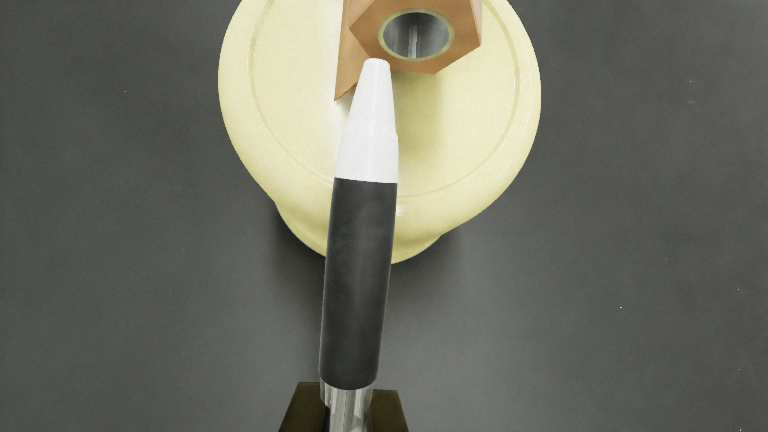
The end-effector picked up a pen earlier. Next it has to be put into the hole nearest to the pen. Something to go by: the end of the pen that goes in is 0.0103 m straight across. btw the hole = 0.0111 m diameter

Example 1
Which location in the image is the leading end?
(377, 62)
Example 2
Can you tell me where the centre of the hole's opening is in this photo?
(415, 37)
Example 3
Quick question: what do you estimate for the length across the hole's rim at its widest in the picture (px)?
66 px
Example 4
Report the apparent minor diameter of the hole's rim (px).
46 px
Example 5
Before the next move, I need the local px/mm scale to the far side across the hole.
4.1
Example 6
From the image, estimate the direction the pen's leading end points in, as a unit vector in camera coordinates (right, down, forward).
[0.10, -0.99, -0.14]
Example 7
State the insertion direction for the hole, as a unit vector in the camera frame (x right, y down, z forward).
[0.06, -0.98, 0.17]
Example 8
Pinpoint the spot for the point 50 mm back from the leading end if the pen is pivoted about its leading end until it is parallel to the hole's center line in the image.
(351, 402)
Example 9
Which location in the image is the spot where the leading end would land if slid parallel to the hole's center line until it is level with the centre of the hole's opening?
(379, 23)
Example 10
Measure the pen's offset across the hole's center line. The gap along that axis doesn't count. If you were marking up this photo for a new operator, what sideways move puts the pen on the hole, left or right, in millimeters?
Right, 6 mm
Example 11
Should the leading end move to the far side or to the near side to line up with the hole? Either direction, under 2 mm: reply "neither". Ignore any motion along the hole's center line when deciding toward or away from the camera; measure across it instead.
far side
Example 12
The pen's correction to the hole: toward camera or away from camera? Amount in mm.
Away from camera, 3 mm.
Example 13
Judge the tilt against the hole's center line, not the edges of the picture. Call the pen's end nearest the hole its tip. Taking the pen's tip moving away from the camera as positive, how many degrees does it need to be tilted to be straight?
18°
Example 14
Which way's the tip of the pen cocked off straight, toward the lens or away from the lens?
Toward
